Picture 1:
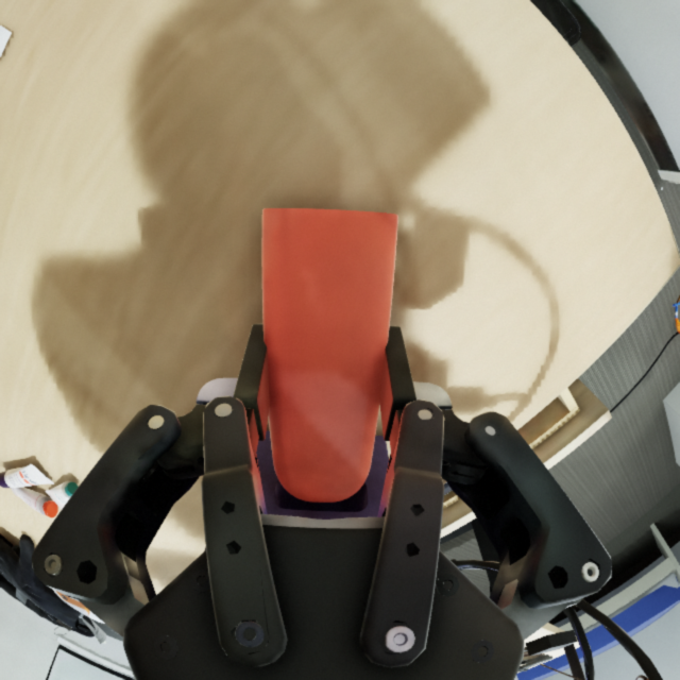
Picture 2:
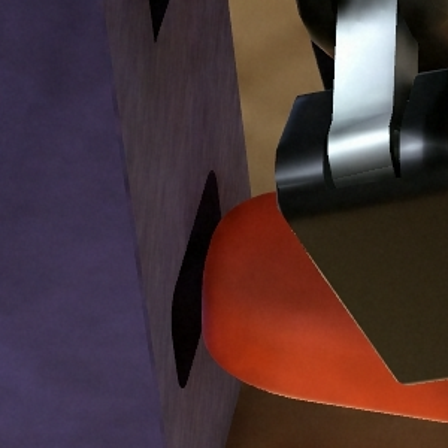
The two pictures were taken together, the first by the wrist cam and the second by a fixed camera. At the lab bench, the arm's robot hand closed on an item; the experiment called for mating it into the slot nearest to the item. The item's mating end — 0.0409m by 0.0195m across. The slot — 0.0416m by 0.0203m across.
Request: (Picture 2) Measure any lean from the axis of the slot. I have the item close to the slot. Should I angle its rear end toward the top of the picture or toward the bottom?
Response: Top
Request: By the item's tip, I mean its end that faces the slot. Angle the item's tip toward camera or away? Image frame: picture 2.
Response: away
